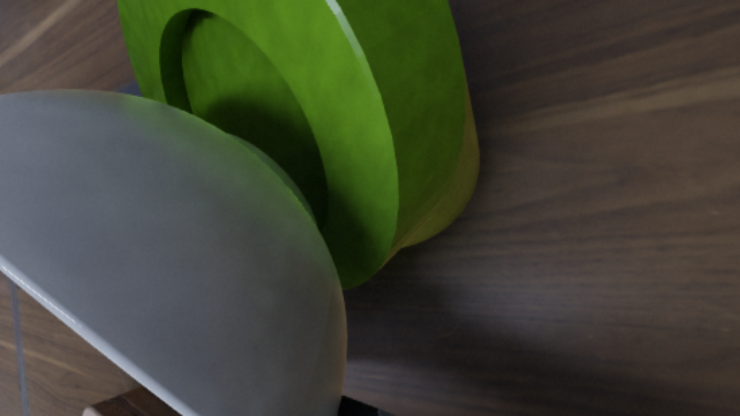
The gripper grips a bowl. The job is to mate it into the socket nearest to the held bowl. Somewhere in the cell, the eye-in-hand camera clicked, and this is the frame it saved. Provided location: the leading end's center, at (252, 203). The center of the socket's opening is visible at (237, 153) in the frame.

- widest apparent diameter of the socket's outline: 267 px
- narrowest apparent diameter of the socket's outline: 121 px
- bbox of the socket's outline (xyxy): [159, 8, 327, 248]
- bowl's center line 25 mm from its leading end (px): (208, 250)
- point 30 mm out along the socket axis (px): (169, 199)
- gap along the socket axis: 5 mm
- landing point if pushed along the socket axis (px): (261, 196)
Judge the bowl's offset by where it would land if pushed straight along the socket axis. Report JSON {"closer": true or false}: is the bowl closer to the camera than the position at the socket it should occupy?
{"closer": false}
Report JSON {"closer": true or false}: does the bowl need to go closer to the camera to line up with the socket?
{"closer": true}
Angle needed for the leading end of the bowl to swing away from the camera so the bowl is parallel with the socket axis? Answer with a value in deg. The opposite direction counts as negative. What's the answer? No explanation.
-2.7
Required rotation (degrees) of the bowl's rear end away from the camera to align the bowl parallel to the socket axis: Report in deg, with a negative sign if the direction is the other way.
2.7
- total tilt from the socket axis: 8.3°
